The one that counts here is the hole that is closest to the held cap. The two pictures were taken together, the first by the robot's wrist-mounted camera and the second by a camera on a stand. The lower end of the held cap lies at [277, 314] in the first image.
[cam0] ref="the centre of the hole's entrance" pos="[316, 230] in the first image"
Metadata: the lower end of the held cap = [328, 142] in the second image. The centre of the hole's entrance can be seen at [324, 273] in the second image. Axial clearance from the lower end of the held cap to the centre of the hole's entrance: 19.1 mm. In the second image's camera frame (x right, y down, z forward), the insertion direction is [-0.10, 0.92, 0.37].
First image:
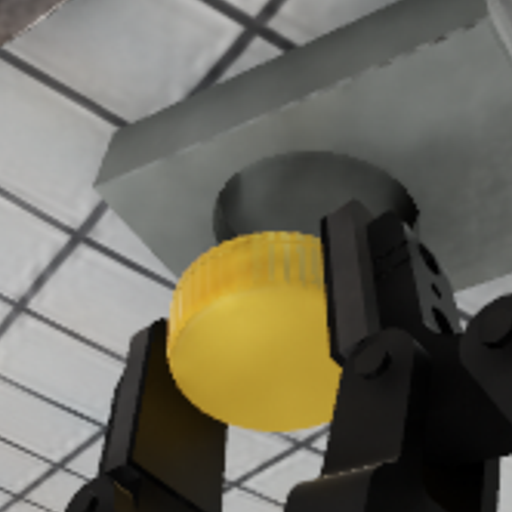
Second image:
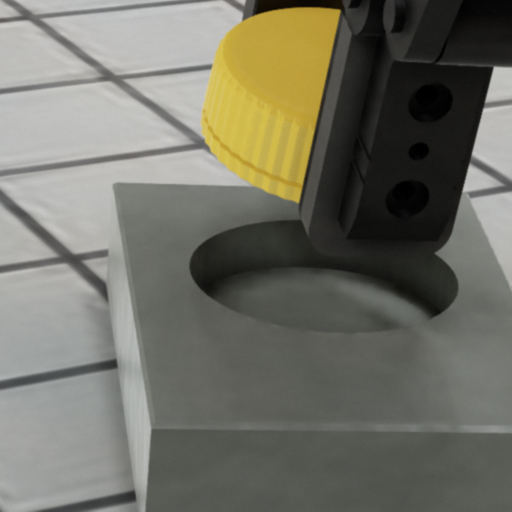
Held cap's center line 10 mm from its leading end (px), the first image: [277, 351]
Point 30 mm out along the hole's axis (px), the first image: [303, 350]
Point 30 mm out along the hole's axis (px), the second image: [342, 92]
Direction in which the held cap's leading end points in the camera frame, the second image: [-0.20, 0.84, 0.50]
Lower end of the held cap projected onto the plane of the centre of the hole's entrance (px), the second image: [317, 255]
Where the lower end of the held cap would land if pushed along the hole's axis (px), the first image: [286, 241]
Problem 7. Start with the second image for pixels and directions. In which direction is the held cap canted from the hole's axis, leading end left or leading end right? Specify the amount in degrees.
6° left
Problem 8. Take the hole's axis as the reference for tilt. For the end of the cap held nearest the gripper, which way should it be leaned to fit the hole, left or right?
left
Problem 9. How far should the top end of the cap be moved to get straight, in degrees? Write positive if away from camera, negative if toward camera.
+9°
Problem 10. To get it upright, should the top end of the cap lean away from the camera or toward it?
away
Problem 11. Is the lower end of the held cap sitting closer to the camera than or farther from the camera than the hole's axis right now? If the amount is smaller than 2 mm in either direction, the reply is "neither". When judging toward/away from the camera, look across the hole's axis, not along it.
Farther
